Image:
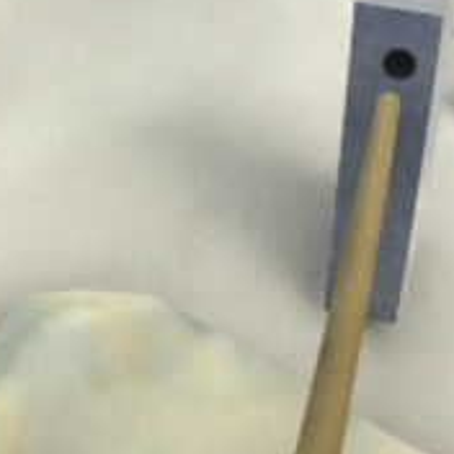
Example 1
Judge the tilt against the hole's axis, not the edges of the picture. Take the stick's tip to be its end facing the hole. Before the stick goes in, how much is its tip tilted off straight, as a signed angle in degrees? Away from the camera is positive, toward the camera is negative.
-5.1°
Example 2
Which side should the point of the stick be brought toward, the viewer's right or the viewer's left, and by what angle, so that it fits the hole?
The viewer's right, 5.1°
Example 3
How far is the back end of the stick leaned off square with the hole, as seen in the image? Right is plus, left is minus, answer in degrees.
5.1°
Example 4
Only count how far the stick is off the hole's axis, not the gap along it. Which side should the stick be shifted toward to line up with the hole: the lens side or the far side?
the lens side
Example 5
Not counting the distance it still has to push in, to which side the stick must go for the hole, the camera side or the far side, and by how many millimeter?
To the camera side, 1.6 mm.
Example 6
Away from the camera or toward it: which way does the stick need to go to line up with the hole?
toward
